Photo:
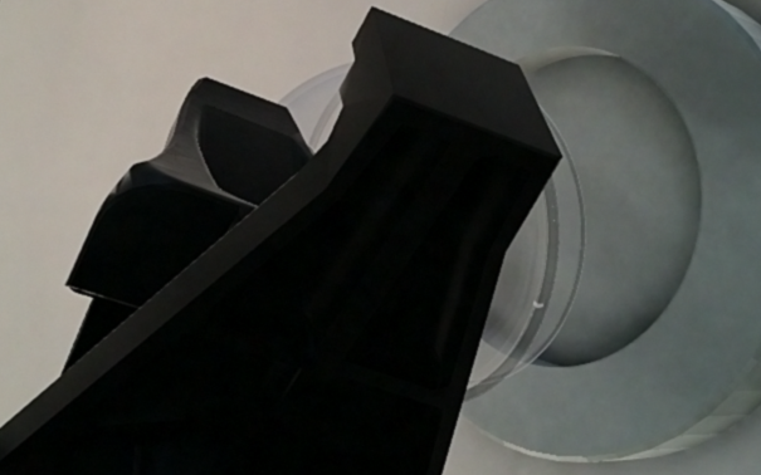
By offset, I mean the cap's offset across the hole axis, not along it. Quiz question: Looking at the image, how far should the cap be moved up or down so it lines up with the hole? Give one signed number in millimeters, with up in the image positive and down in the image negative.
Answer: +10 mm

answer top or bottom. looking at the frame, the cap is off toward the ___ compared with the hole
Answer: bottom

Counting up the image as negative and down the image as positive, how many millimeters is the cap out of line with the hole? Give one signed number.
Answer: +10 mm

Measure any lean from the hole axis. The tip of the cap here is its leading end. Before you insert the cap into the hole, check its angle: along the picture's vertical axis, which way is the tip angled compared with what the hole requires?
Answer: Up

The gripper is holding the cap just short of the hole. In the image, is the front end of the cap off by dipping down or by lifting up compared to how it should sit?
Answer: up

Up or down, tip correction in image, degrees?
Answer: Down 6°

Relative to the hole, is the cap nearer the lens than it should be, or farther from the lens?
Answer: Farther
